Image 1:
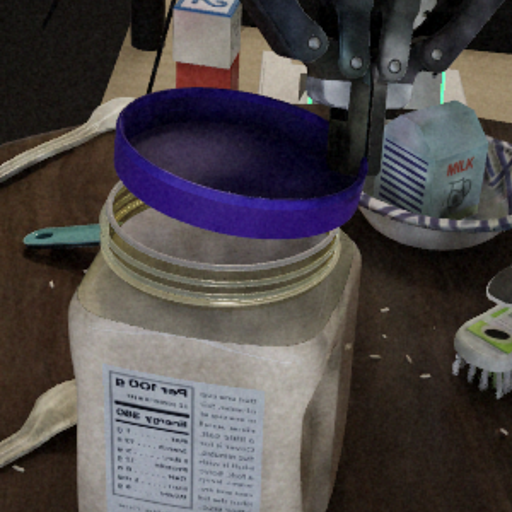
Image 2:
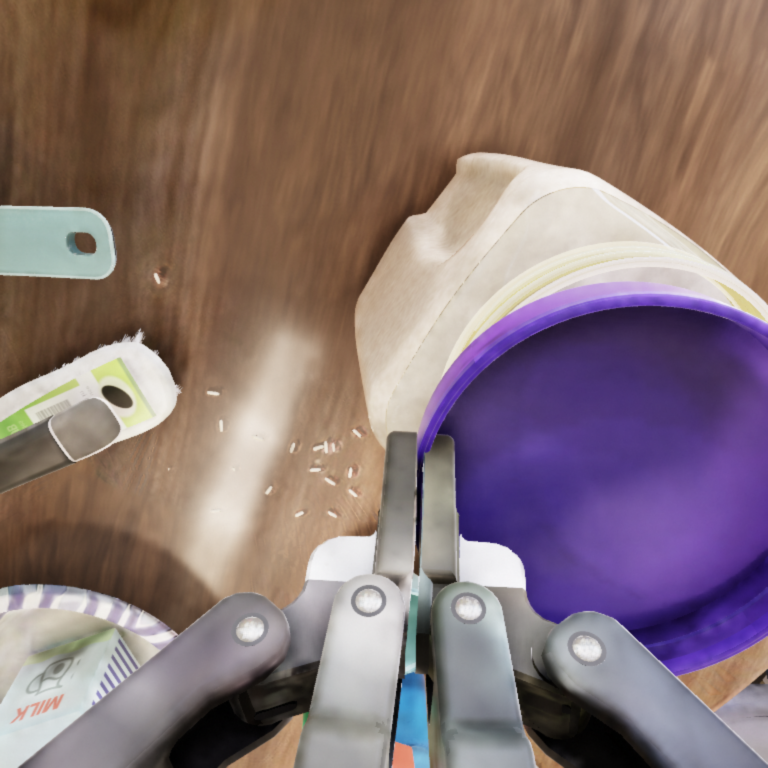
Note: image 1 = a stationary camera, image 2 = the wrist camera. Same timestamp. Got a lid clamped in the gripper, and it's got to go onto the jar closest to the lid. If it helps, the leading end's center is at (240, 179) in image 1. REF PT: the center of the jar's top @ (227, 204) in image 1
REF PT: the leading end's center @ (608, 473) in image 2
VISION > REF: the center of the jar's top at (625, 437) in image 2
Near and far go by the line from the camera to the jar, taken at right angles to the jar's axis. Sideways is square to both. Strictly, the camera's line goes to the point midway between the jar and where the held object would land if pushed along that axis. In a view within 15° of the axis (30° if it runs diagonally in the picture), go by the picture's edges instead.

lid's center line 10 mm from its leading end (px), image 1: (244, 156)
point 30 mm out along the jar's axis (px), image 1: (229, 135)
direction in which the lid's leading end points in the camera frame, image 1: [-0.28, 0.84, 0.46]
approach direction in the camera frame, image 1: [-0.18, 0.84, 0.51]
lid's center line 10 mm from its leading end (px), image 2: (620, 494)
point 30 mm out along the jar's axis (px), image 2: (687, 502)
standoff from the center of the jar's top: 7.4 mm
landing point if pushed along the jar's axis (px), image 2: (596, 458)
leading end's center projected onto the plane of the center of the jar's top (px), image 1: (239, 195)
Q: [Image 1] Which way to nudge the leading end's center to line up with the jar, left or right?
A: left
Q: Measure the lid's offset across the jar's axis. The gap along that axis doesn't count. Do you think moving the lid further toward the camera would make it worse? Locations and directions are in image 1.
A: No
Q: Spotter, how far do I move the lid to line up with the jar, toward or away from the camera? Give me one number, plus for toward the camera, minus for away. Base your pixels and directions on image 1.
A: +7.4 mm
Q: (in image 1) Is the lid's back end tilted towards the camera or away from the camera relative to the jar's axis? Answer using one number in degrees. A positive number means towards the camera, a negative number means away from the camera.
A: -1.2
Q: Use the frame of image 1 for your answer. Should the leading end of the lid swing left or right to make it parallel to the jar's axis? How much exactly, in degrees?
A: right, 6.8°
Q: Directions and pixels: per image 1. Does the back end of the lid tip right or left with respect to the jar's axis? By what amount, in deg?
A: right, 6.8°
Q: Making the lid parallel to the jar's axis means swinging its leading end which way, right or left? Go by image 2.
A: left
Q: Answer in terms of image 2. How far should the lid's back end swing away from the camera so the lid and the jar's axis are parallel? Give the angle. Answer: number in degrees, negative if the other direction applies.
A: 5.4
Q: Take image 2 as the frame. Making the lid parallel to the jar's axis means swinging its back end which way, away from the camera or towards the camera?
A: away
